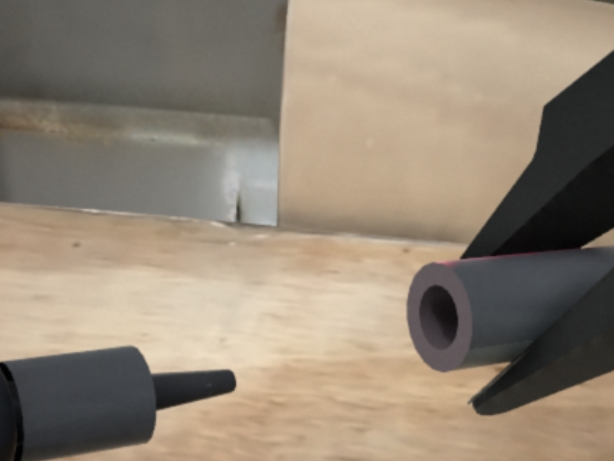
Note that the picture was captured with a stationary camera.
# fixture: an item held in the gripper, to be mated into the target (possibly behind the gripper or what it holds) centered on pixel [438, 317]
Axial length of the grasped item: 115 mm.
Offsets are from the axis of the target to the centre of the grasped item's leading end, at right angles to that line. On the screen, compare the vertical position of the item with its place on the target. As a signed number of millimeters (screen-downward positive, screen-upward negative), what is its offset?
+4.6 mm

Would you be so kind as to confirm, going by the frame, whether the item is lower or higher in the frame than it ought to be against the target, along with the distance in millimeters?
Lower, 4.6 mm
